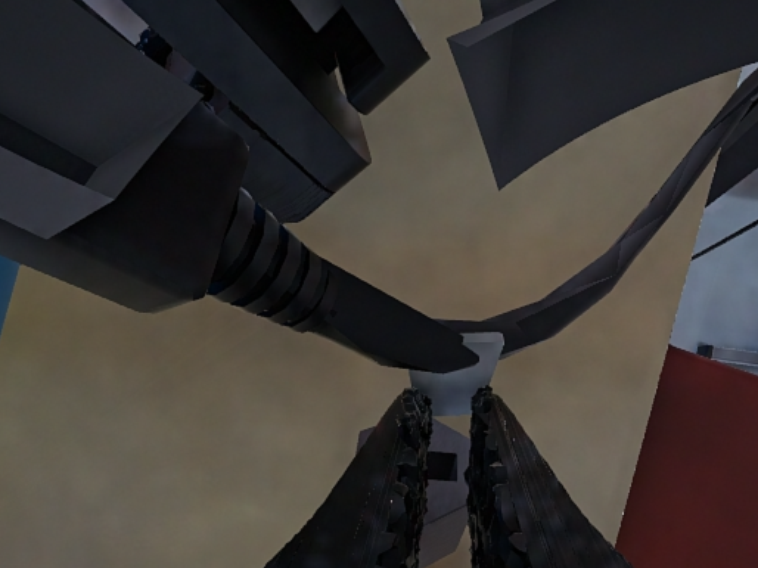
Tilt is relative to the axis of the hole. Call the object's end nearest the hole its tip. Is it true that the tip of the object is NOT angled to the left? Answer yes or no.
yes
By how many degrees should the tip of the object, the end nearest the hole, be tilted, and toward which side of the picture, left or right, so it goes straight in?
3° to the left
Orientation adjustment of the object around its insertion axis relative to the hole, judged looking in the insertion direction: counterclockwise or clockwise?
clockwise
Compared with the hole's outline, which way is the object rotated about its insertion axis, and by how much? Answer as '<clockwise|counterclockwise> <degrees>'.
counterclockwise 6
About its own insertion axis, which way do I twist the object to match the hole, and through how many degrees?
Clockwise, through 6 degrees.
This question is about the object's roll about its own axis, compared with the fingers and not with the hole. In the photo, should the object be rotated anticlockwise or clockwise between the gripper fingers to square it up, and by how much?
It should be rotated 5° clockwise between the fingers.
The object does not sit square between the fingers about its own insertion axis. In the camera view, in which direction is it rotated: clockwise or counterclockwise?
Counterclockwise
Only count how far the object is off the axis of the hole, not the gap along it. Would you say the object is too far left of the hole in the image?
No
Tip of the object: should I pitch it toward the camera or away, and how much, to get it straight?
Toward, 23°
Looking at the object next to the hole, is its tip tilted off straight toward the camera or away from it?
Its tip is tilted off away from the camera.
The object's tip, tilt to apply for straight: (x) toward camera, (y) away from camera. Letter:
x
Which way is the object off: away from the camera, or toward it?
away
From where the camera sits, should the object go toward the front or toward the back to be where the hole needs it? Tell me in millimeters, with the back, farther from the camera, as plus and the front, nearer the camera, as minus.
-1 mm
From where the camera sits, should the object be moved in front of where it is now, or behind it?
in front
